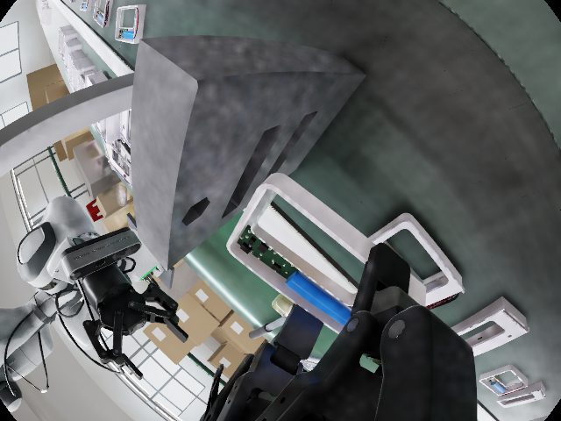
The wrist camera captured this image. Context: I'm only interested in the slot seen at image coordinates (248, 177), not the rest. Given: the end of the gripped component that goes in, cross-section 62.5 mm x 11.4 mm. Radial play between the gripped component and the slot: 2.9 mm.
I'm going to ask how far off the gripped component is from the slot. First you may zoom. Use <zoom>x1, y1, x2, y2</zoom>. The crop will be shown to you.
<zoom>170, 20, 470, 320</zoom>
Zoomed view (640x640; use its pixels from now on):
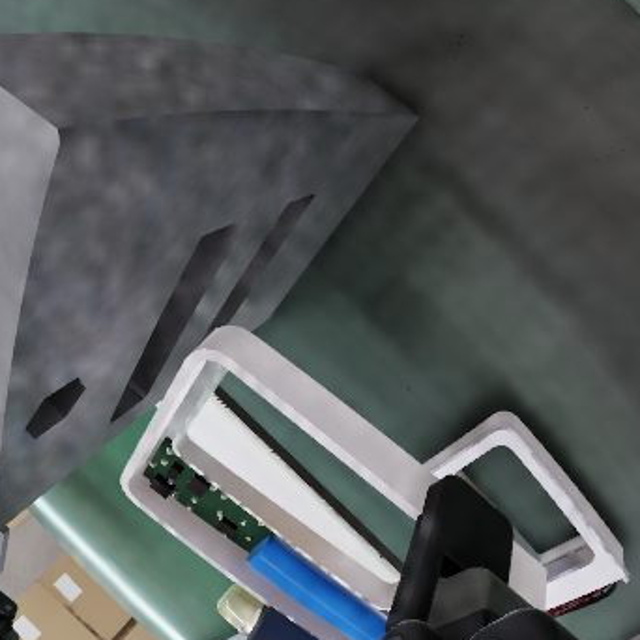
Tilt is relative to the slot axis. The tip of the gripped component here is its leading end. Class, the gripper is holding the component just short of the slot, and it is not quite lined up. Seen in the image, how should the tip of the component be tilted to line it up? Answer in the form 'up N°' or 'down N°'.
up 6°
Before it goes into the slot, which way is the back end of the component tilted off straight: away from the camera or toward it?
The back end is tilted 4° away from the camera.
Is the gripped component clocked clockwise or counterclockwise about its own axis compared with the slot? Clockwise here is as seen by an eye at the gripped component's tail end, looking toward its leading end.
clockwise
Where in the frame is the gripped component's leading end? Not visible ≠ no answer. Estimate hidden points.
(160, 413)
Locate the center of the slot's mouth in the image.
(166, 335)
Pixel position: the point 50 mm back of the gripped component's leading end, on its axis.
(327, 537)
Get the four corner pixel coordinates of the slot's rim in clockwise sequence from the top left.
(202, 236), (249, 217), (146, 396), (107, 426)
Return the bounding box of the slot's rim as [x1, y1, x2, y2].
[107, 217, 249, 426]
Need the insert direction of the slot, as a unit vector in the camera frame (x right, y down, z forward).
[-0.73, -0.68, 0.07]
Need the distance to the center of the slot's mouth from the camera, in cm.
12.0 cm
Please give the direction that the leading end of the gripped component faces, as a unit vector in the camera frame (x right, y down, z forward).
[-0.80, -0.60, 0.00]
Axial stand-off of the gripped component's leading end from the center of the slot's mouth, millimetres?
11.9 mm
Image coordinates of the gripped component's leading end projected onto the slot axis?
(202, 368)
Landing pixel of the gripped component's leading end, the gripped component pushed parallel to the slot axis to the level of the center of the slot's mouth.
(125, 379)
